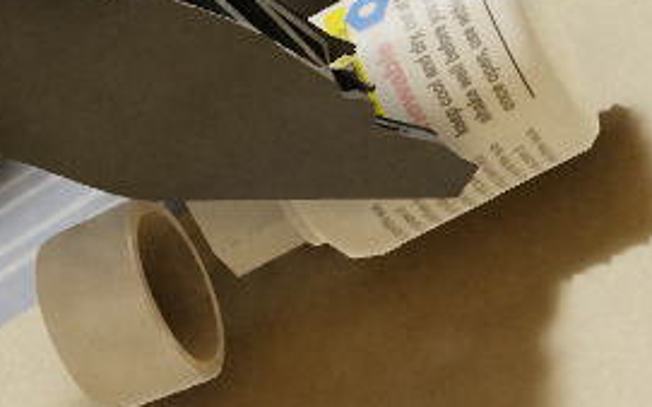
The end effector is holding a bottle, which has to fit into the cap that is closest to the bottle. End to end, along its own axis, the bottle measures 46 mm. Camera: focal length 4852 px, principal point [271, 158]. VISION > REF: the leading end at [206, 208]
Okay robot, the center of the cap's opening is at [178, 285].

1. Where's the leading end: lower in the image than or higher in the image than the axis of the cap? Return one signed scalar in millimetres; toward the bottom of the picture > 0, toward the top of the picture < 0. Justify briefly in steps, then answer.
Leading end at [206, 208], cap at [178, 285]
Gap along the axis ≈ 5.7 mm
Pushed straight in, it lands at [164, 226]
Its miss has a component of 60.3 px toward the top of the picture
Scale that way ≈ 8.52 px/mm
Offset = 60.3 / 8.52 = 7.1 mm
So: -7.1
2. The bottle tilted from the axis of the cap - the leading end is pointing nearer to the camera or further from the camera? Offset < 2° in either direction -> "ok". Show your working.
If it were straight, the bottle would be seen about 71° from end-on
It's seen about 78° from end-on
Its back end leans 78 - 71 = 7° further from the camera, so its leading end points nearer to the camera
So: Nearer
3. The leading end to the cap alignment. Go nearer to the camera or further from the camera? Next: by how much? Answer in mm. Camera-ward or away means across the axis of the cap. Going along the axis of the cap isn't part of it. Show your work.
Leading end at [206, 208], cap at [178, 285]
Gap along the axis ≈ 5.7 mm
Pushed straight in, it lands at [164, 226]
Its miss has a component of 10.2 px further from the camera
Scale that way ≈ 2.85 px/mm
Offset = 10.2 / 2.85 = 3.6 mm
So: 3.6 mm nearer
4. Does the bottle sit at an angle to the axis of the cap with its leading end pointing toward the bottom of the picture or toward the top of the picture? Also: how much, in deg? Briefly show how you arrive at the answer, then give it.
Leading end at [206, 208]
30 mm back along its center line: [430, 92]
If it were straight, that would be at [432, 113]
The difference has a component of 20.4 px toward the top of the picture
At about 8.63 px/mm, that's 20.4 / 8.63 = 2.4 mm
Its back end leans asin(2.4 / 30) = 5° that way, so its leading end points toward the bottom of the picture
So: 5° down
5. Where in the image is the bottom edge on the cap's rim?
[210, 362]
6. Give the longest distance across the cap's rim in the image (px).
164
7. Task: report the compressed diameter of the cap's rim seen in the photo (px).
55
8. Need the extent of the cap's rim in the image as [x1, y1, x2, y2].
[137, 209, 218, 362]
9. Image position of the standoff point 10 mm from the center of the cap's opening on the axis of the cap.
[252, 254]
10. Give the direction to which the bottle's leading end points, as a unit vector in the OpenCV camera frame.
[-0.87, 0.45, 0.20]
